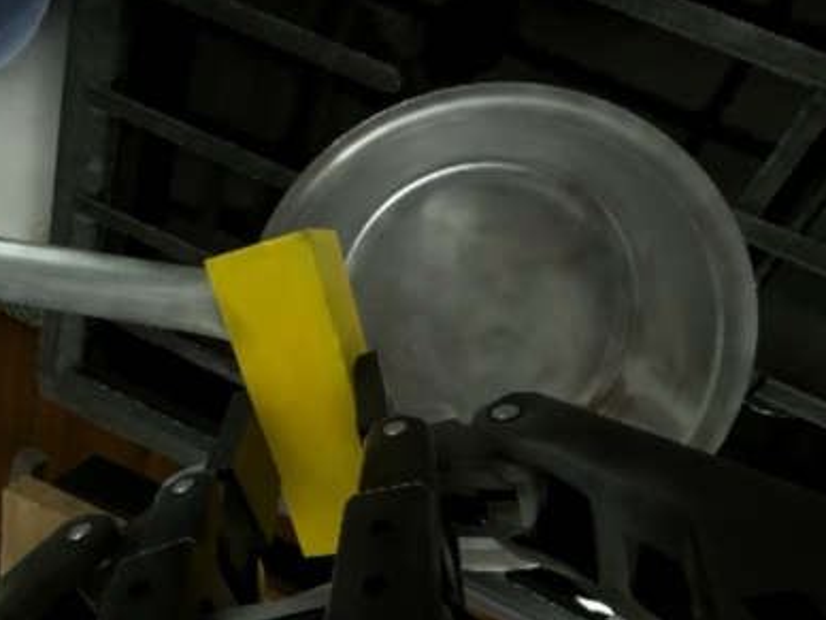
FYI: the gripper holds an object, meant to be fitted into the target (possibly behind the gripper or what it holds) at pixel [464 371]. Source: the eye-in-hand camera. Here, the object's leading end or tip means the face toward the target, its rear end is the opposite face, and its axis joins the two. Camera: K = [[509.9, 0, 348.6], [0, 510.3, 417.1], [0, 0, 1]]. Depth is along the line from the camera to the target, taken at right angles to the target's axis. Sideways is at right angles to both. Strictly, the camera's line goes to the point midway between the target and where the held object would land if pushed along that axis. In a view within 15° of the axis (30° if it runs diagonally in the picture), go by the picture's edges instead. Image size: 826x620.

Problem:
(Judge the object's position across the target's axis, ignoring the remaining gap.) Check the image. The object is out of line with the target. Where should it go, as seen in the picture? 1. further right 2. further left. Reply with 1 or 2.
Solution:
1
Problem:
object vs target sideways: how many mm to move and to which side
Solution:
35.0 mm, right
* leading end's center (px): (331, 383)
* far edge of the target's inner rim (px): (375, 537)
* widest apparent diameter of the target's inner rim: 491 px
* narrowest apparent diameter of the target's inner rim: 457 px
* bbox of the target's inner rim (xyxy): [249, 101, 736, 562]
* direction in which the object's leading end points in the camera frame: [0.21, -0.34, 0.92]
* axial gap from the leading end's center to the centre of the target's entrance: 24.6 mm
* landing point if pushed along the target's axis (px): (351, 359)
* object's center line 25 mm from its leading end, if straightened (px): (303, 416)
